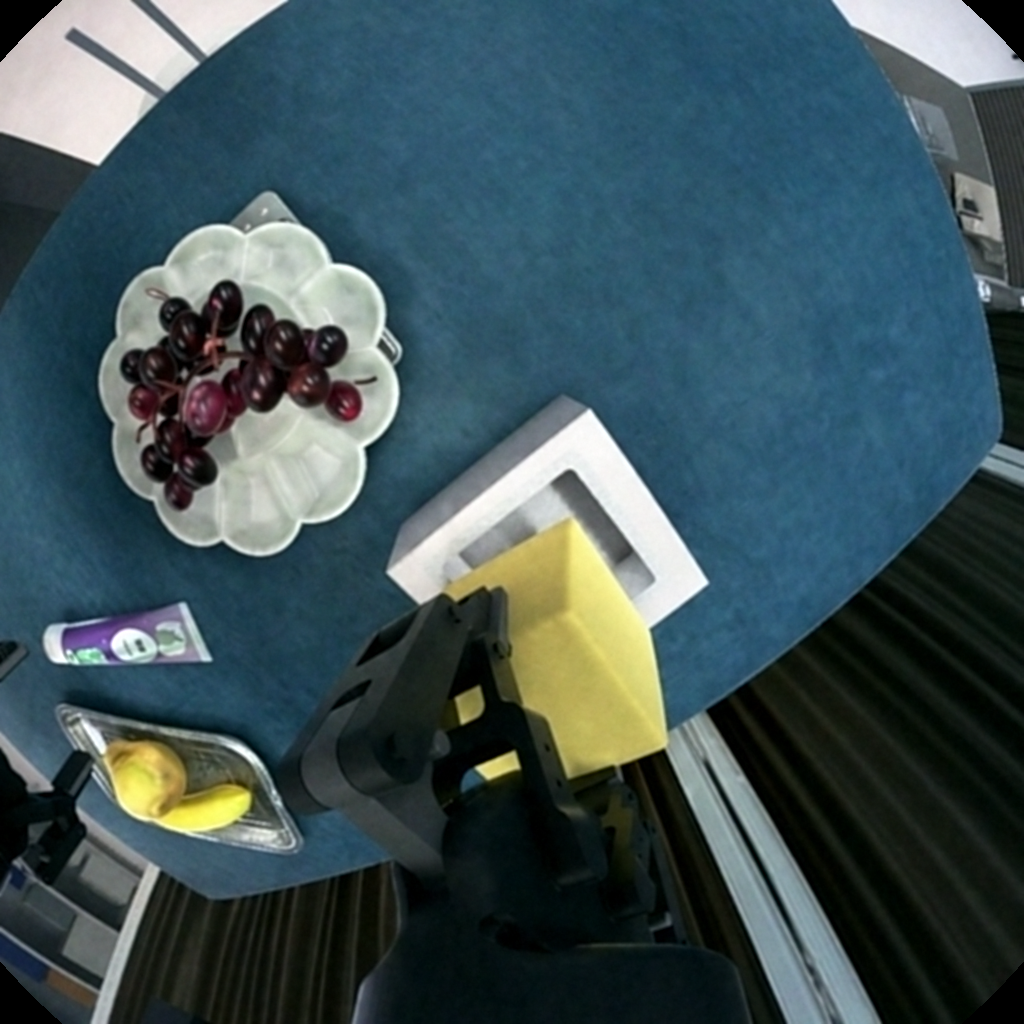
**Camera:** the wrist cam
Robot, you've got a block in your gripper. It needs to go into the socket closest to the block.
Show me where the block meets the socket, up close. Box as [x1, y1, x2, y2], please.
[380, 370, 740, 730]
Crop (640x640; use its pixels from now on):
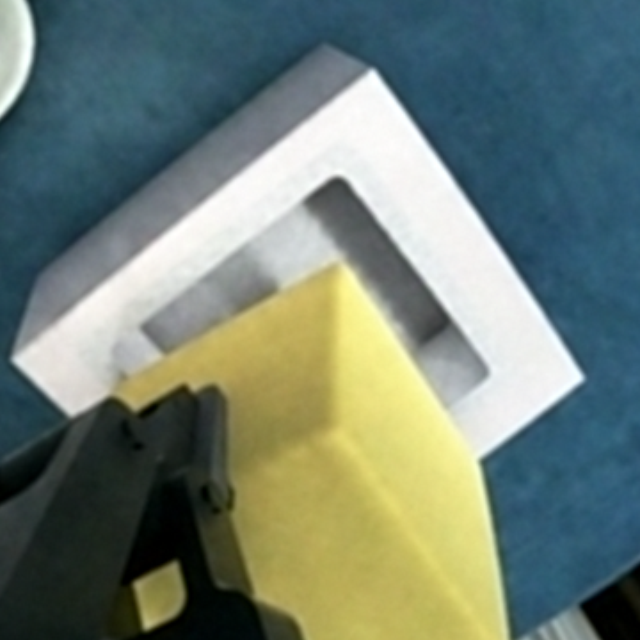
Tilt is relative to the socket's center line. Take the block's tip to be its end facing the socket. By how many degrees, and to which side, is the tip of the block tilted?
13.5° to the right
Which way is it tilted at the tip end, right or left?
right
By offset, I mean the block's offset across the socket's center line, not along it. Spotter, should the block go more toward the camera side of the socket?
Yes
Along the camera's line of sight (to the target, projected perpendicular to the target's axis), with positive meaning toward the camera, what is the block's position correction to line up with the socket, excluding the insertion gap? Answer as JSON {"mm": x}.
{"mm": 11}
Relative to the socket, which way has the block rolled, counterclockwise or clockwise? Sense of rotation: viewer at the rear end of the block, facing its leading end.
clockwise
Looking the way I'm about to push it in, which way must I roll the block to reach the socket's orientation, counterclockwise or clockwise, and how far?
Counterclockwise, 3.6°.
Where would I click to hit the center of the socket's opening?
(309, 365)
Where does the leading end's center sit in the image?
(297, 428)
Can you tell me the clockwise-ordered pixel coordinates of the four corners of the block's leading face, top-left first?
(109, 385), (341, 253), (481, 465), (261, 563)
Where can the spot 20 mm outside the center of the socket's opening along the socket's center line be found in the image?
(323, 404)
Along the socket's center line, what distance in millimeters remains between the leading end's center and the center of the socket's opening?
10 mm
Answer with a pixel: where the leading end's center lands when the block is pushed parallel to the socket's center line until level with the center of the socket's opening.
(290, 408)
